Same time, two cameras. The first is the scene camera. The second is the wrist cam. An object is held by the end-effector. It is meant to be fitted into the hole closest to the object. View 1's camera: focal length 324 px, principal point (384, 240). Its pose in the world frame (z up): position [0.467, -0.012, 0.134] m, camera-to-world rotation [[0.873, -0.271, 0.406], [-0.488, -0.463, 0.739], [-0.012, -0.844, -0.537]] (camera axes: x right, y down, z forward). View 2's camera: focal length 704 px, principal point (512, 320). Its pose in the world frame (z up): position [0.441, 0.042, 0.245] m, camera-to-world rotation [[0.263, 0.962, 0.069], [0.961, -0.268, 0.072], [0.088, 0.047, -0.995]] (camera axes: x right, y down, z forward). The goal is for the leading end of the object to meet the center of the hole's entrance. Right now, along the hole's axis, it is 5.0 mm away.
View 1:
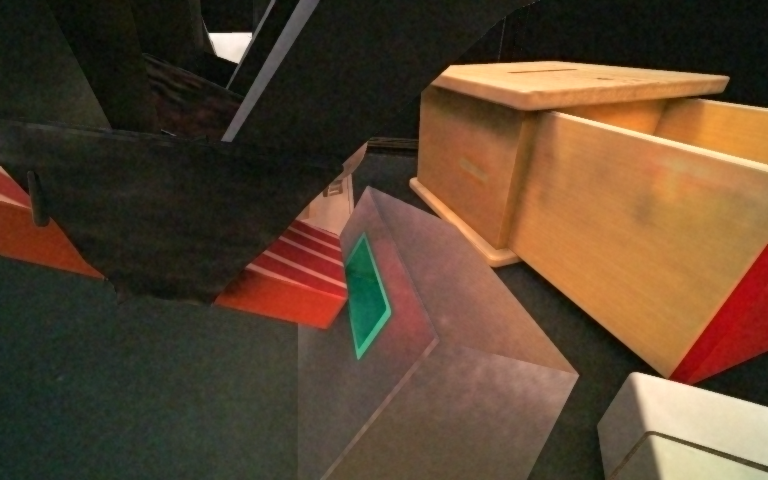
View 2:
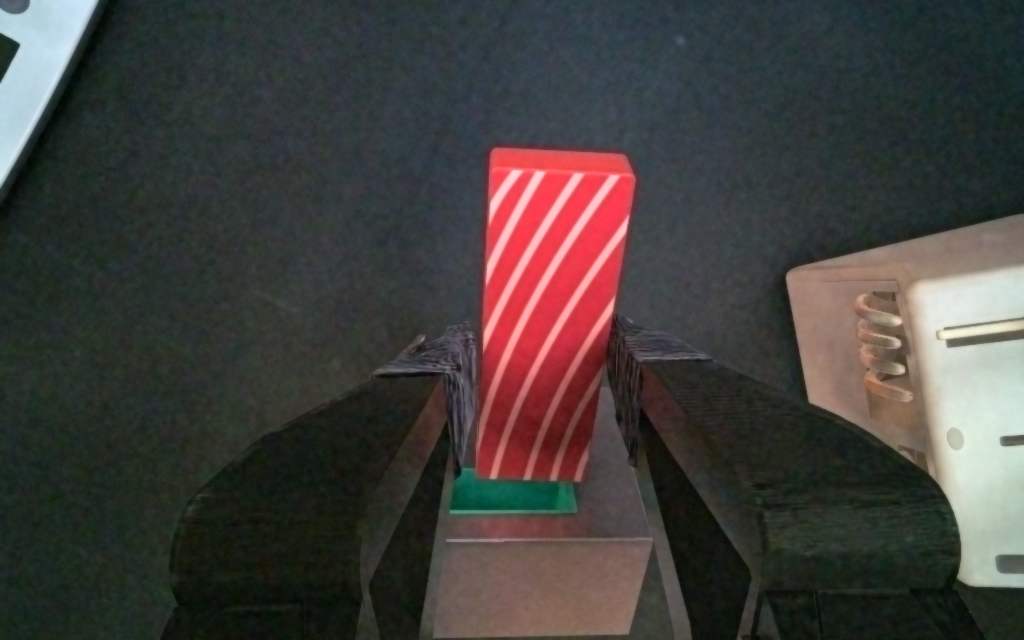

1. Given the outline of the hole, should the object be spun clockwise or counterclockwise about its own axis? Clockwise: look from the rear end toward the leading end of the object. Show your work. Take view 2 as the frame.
Across its leading end, its midline runs from (475, 463) to (582, 466)
Matched to the hole, that would run from (475, 465) to (582, 465)
So it's rolled about 2° clockwise
Final answer: Counterclockwise

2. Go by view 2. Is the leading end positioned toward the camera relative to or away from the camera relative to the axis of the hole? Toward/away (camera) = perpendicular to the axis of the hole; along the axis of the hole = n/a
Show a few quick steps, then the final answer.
View 2: leading end at (529, 465), hole at (507, 489)
View 1: leading end at (335, 278), hole at (361, 287)
Let g be the gap along the axis, d the offset away from view 2's camera, and s the offset to the right in view 2
s ≈ 4.5 mm
In view 2 it looks 6.1 mm out along the axis: 0.68 g + 0.73 d - 0.01 s = 6.1
In view 1 it looks -0.3 mm across the axis (down is positive): 0.74 d - 0.68 s = -0.3
Solving: g = 5.0 mm, d = 3.7 mm
Final answer: Away
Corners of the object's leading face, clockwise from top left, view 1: (339, 234), (350, 299), (329, 331), (323, 262)
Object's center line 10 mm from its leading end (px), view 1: (296, 266)
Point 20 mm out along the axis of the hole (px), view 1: (279, 262)
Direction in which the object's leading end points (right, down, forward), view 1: [0.84, 0.33, 0.43]
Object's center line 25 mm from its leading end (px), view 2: (538, 382)
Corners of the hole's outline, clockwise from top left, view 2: (449, 470), (561, 470), (568, 509), (449, 510)
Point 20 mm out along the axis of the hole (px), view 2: (513, 426)
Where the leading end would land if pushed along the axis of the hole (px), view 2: (527, 480)
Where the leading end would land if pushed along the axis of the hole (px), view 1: (352, 283)

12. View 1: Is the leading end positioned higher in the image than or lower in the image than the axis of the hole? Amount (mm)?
0.3 mm higher

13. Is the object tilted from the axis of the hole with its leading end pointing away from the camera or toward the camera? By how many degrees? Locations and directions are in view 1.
0°

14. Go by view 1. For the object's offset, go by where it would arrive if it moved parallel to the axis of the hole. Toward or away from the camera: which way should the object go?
Toward the camera

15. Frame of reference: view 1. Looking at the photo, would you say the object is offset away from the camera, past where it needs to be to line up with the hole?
Yes
